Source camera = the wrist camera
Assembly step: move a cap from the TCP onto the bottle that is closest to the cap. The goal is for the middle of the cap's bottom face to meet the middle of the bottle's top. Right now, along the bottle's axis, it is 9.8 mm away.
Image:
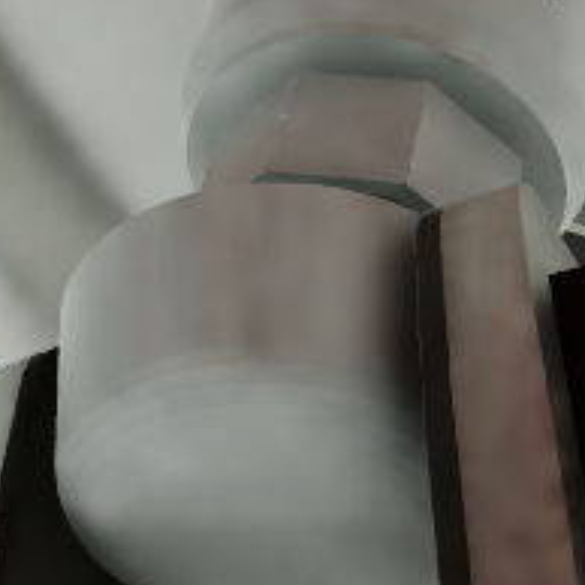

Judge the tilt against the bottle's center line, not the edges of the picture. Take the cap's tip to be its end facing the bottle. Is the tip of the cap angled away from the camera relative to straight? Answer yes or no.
yes

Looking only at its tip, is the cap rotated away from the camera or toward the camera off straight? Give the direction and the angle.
Away from the camera, 3.3°

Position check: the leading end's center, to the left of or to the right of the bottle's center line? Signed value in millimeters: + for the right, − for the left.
-3.2

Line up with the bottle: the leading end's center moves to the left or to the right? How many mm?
Right, 3.2 mm

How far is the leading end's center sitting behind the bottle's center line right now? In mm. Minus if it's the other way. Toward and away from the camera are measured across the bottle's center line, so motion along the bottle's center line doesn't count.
-3.9

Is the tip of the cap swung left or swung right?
It's swung left.
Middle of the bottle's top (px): [343, 289]
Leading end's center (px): [283, 345]
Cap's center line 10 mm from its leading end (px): [278, 462]
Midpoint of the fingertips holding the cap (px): [295, 358]
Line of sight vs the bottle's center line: 50.2°
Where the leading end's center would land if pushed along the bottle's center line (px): [311, 246]
